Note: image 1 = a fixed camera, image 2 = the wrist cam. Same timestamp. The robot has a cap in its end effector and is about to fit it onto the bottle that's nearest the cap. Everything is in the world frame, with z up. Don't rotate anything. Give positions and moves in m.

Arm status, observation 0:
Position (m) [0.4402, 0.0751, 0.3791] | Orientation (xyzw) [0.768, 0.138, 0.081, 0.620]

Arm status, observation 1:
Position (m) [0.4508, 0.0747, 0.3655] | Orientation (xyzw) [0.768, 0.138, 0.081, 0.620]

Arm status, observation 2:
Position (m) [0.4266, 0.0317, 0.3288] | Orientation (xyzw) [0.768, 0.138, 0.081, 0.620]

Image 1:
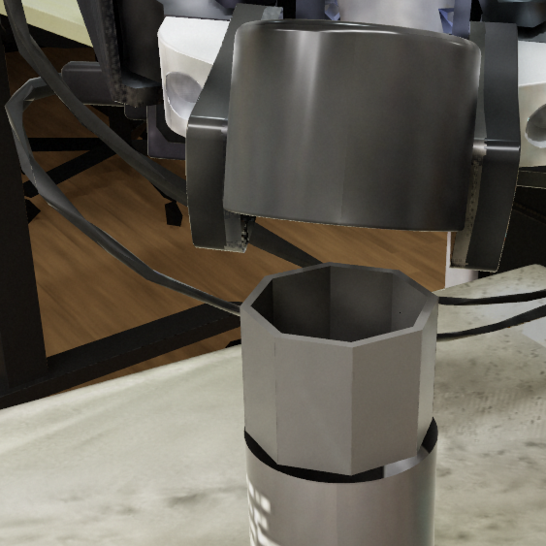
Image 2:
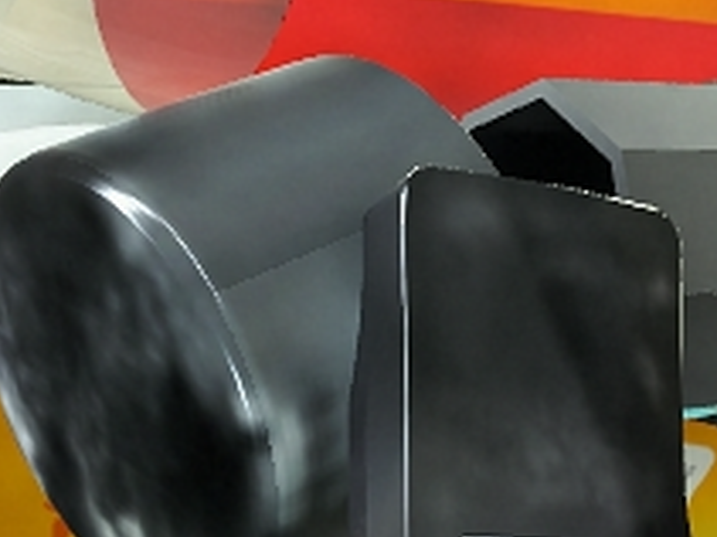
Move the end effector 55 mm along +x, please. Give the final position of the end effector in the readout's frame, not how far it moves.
[0.4816, 0.0317, 0.3288]
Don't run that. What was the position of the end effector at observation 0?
[0.4402, 0.0751, 0.3791]
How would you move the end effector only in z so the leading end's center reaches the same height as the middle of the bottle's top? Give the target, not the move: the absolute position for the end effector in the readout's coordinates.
[0.4266, 0.0317, 0.3166]
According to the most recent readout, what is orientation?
[0.768, 0.138, 0.081, 0.620]
